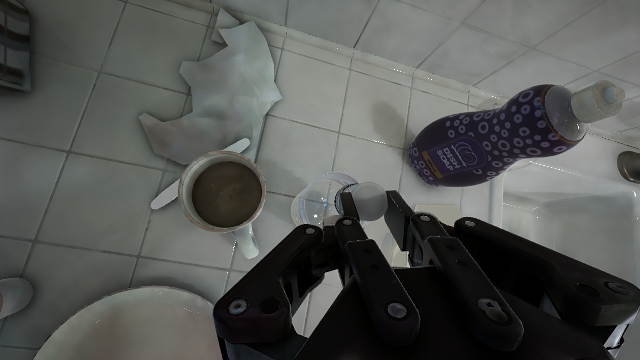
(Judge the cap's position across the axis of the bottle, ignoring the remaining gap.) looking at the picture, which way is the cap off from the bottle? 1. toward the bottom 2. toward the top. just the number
1
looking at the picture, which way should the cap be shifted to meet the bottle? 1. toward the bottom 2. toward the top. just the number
2
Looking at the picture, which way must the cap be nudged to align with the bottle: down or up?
Up
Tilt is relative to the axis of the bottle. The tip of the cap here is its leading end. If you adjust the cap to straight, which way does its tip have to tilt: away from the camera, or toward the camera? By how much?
Toward the camera, 10.5 degrees
